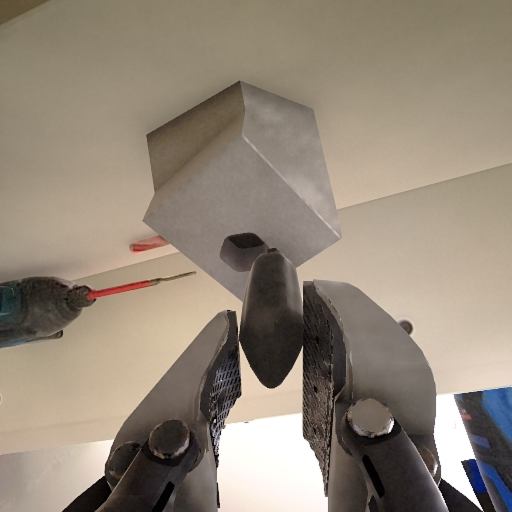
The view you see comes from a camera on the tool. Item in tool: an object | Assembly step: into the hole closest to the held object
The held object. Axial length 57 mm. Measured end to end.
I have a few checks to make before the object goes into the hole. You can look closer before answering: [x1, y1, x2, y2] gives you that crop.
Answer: [140, 140, 400, 400]
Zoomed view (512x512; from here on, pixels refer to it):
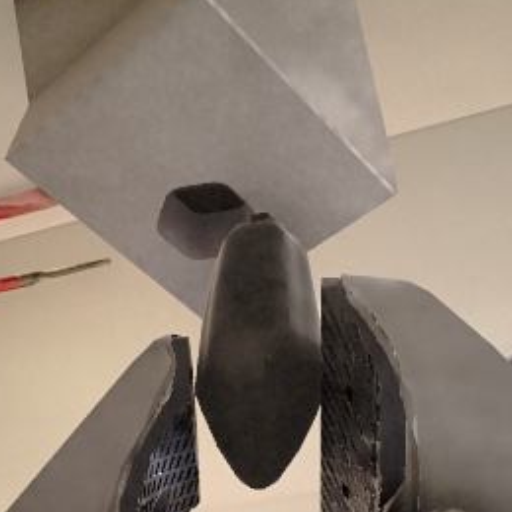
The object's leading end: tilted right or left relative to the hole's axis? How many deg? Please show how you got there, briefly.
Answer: Leading end at (261, 224)
50 mm back along its center line: (259, 440)
If it were straight, that would be at (257, 443)
The difference has a component of 1.9 px right
At about 7.24 px/mm, that's 1.9 / 7.24 = 0.3 mm
Its tail end leans asin(0.3 / 50) = 0° that way
So: 0°
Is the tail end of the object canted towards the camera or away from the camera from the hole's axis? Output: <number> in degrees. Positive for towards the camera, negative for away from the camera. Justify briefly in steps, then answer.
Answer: If it were straight, the object would be seen about 37° from end-on
It's seen about 37° from end-on
Its tail end leans 37 - 37 = 0°
So: 0
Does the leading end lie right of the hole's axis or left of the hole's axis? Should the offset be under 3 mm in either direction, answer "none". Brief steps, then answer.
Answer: Leading end at (261, 224), hole at (205, 222)
Gap along the axis ≈ 4.3 mm
Pushed straight in, it lands at (261, 210)
Its miss has a component of 54.9 px right
Scale that way ≈ 5.27 px/mm
Offset = 54.9 / 5.27 = 10.4 mm
So: Right
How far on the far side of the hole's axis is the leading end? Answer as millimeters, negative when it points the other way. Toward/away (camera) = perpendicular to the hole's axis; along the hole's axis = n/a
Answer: -3.7
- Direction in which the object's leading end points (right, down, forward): [0.04, -0.60, 0.80]
